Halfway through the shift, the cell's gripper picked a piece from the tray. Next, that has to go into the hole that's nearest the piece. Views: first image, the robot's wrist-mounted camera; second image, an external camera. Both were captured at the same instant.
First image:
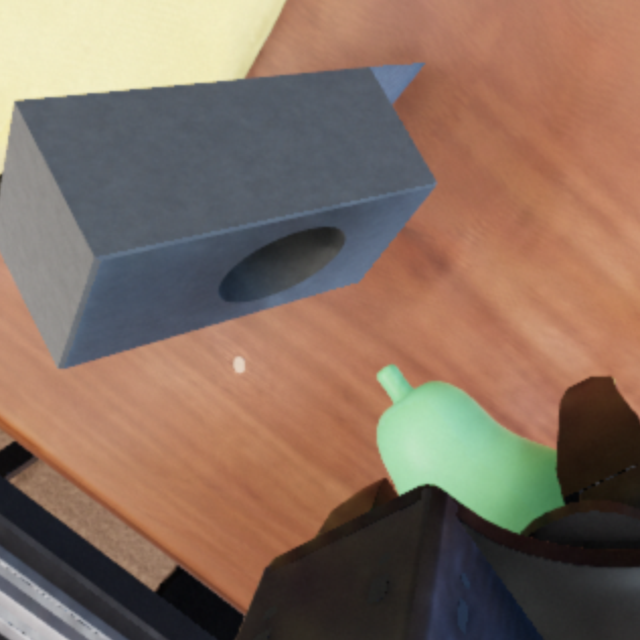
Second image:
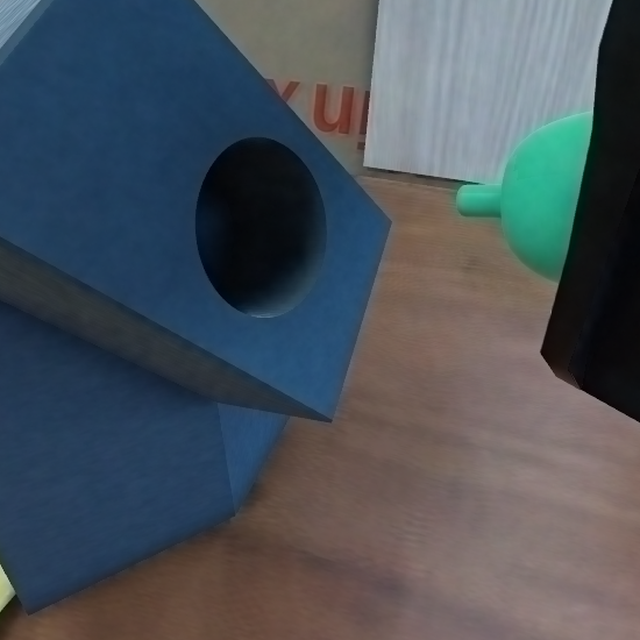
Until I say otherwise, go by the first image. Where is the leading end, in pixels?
(384, 368)
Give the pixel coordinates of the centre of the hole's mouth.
(283, 265)
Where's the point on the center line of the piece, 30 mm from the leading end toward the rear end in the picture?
(474, 495)
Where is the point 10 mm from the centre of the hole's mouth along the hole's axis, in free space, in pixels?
(306, 308)
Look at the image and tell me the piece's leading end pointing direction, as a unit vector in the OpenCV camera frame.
[-0.58, -0.81, 0.03]
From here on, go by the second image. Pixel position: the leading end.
(459, 200)
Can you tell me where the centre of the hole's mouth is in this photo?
(269, 226)
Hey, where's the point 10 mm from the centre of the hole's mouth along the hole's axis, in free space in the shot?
(319, 222)
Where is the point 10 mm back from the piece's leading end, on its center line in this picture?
(534, 201)
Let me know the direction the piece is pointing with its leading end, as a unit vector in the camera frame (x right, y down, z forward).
[-0.88, -0.03, 0.47]
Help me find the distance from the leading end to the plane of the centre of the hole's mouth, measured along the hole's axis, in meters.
0.0284 m
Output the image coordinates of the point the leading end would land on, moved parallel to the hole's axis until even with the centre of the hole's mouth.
(301, 215)
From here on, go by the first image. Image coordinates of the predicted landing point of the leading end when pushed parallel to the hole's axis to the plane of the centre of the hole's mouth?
(315, 245)
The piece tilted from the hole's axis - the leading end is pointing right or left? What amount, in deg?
left, 6 degrees
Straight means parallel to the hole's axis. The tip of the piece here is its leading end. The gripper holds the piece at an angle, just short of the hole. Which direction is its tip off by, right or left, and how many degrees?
Left, 6 degrees
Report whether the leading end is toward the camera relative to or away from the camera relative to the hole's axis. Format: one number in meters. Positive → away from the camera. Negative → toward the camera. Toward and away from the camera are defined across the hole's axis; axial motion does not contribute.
-0.0019
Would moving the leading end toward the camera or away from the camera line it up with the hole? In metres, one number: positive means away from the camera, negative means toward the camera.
+0.0019
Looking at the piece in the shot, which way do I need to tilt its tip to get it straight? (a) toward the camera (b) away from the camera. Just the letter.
b
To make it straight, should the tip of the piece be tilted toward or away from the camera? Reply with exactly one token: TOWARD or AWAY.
AWAY
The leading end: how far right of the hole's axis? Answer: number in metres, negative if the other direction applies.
+0.0075
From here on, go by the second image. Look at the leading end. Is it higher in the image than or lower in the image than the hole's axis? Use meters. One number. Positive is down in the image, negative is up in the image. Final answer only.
-0.0014
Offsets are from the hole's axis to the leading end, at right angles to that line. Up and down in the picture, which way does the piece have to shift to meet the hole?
Down
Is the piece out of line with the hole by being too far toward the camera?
No
